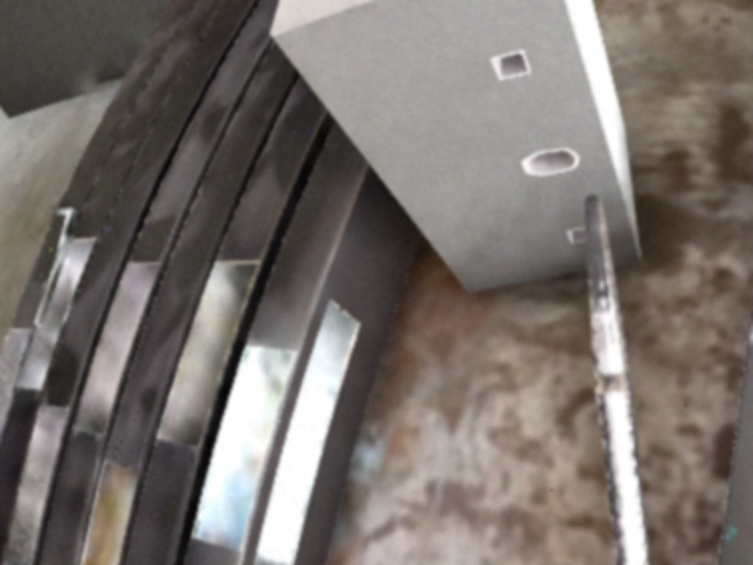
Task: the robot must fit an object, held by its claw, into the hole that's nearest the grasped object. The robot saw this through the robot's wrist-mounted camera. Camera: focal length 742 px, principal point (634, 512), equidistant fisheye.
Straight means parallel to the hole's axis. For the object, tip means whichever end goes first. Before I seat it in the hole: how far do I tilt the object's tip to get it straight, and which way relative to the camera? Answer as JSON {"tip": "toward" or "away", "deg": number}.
{"tip": "toward", "deg": 2}
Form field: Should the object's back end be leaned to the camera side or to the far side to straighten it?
The back end should be leaned 2° to the far side.
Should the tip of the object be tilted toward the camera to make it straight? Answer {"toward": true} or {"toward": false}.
{"toward": true}
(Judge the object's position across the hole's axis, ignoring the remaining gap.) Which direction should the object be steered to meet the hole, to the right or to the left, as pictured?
It should be steered to the left.
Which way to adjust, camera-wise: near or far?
Near.
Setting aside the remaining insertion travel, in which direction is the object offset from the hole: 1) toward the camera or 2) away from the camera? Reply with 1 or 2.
2
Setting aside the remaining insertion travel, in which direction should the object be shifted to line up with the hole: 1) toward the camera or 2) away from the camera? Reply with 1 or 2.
1
